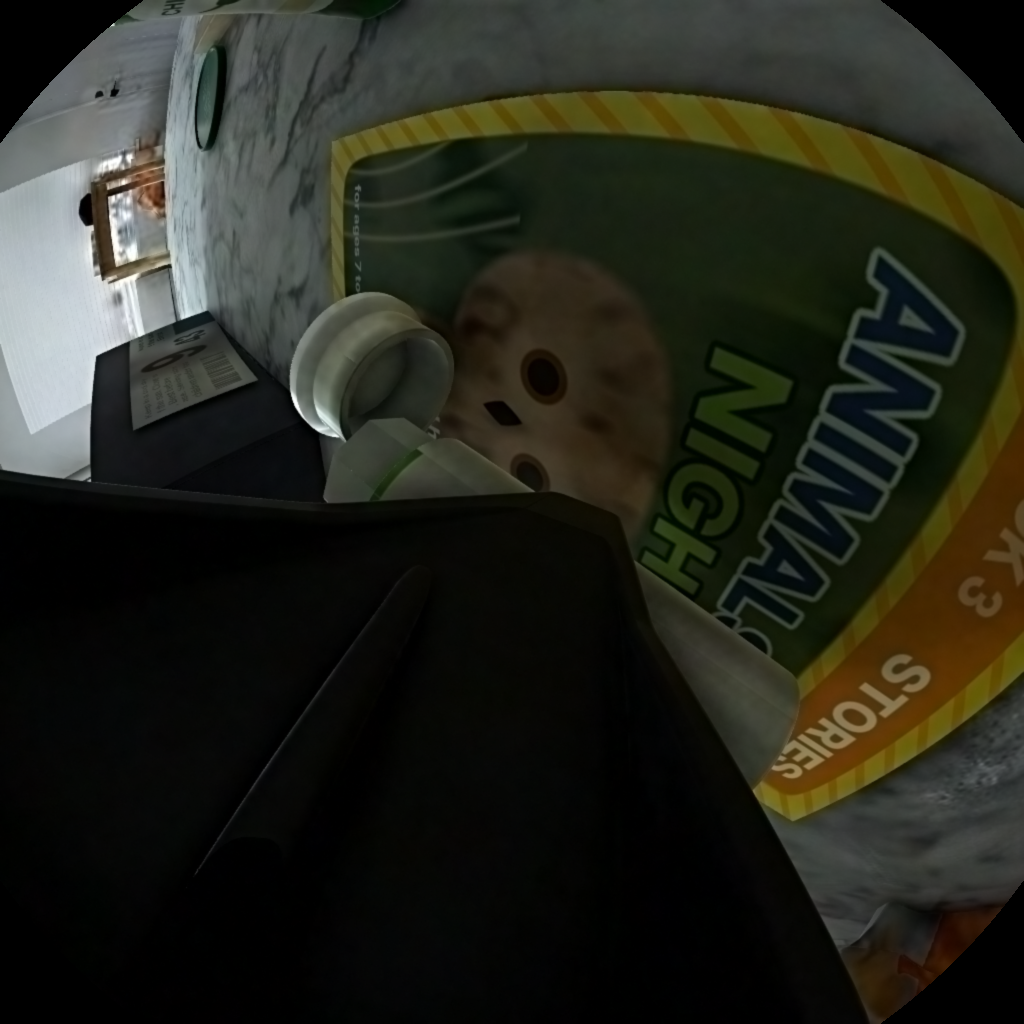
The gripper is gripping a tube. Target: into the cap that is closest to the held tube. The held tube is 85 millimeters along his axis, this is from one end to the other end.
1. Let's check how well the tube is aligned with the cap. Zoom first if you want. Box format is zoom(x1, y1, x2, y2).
zoom(180, 220, 580, 620)
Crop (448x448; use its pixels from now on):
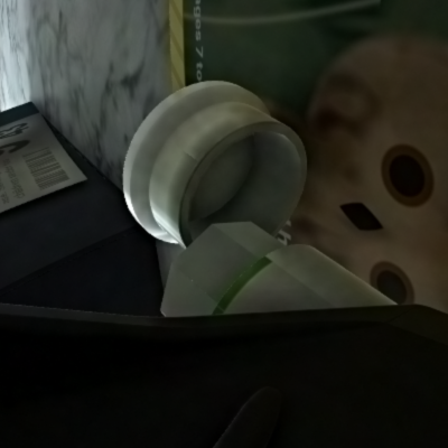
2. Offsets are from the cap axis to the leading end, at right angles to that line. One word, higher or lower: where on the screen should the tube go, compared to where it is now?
higher
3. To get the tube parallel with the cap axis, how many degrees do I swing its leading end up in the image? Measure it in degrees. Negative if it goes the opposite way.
2
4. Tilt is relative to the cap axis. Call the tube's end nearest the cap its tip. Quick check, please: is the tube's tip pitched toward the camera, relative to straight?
Yes
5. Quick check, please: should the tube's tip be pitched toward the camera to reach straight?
No
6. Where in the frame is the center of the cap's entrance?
[247, 196]
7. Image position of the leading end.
[214, 277]
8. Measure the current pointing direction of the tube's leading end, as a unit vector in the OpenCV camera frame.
[-0.77, -0.55, 0.33]
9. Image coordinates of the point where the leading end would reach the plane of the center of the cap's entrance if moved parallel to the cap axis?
[203, 267]
